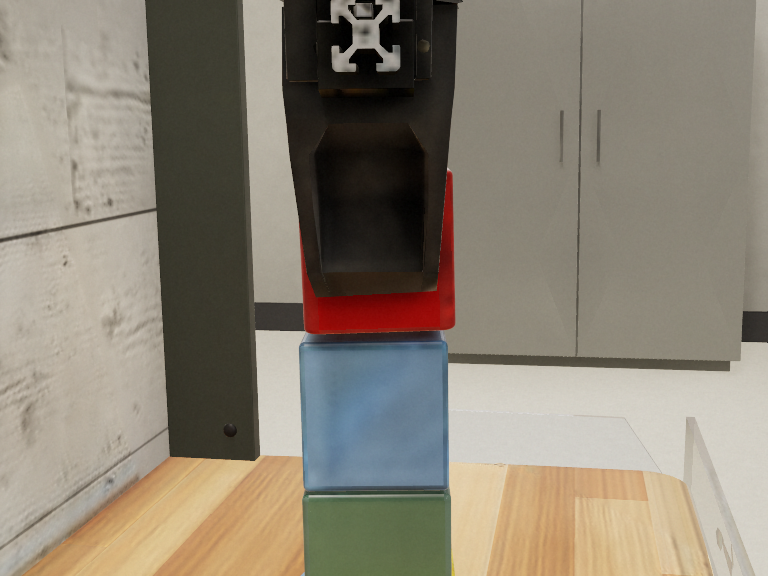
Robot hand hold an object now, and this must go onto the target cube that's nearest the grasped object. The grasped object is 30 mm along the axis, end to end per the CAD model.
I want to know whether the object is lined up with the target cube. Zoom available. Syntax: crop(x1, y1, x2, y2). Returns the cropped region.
crop(270, 180, 570, 480)
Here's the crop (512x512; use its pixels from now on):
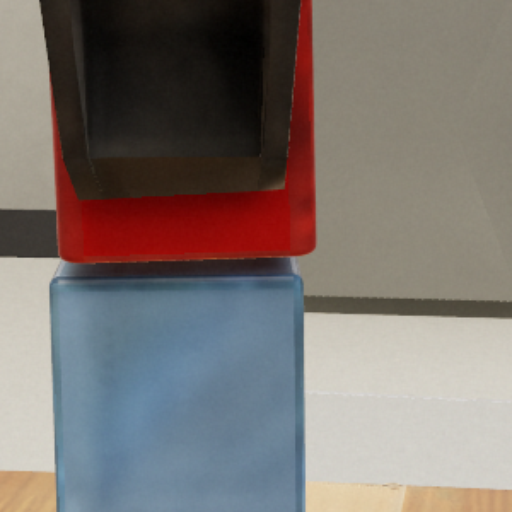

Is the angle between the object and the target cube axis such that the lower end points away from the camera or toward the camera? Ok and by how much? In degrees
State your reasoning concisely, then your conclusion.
Lower end at (188, 233)
10 mm back along its center line: (185, 150)
If it were straight, that would be at (187, 149)
The difference has a component of 0.3 px toward the camera
At about 1.19 px/mm, that's 0.3 / 1.19 = 0.3 mm
Its upper end leans asin(0.3 / 10) = 2° that way, so its lower end points away from the camera
Answer: away, 2°

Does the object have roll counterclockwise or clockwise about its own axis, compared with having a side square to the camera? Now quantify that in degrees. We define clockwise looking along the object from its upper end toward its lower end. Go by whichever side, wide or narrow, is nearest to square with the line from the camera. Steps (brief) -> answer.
Across its lower end, its midline runs from (67, 236) to (310, 229)
Square to the camera, that would run from (66, 237) to (310, 229)
So it's rolled about 1° clockwise
Answer: clockwise, 1°

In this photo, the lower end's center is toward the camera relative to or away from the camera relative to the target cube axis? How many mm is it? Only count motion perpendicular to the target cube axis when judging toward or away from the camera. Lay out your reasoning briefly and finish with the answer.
Lower end at (188, 233), target cube at (179, 251)
Gap along the axis ≈ 2.7 mm
Pushed straight on, it lands at (189, 255)
Its miss has a component of 3.9 px toward the camera
Scale that way ≈ 1.69 px/mm
Offset = 3.9 / 1.69 = 2.3 mm
Answer: toward, 2.3 mm
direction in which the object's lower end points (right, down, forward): [0.03, 0.98, 0.19]
